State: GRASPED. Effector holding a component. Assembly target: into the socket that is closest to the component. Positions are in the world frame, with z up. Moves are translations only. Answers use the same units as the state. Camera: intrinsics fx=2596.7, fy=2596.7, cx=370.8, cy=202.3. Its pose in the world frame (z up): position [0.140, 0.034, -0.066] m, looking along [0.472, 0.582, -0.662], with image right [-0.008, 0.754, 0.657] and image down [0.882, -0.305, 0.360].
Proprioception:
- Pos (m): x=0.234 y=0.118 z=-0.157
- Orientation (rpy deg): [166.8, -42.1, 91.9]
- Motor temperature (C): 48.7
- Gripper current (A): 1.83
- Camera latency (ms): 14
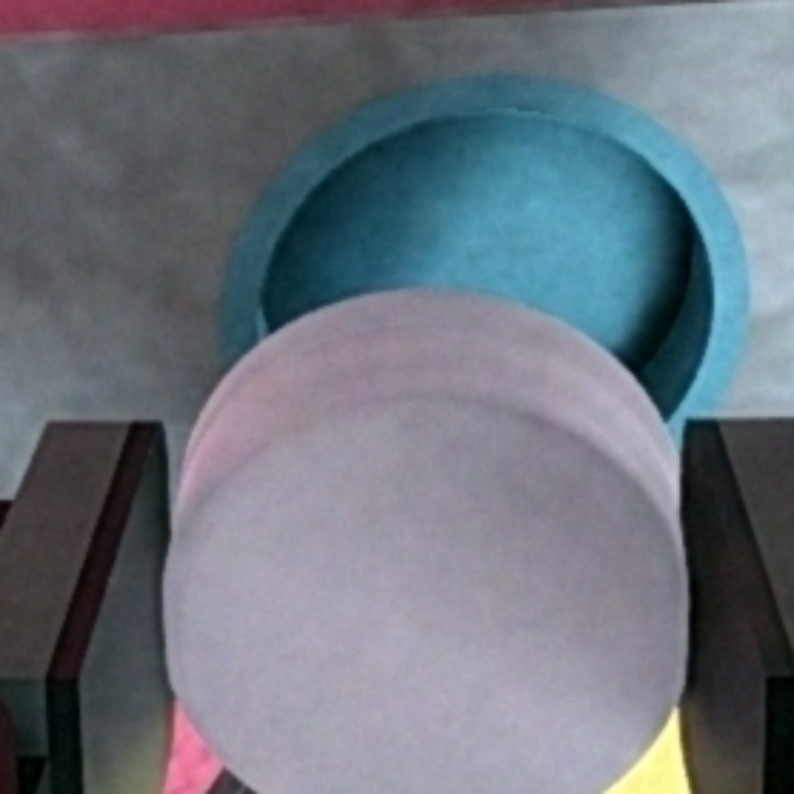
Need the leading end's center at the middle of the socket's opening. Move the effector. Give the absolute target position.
x=0.236 y=0.139 z=-0.174
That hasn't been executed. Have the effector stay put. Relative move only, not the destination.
x=0.000 y=0.000 z=0.000
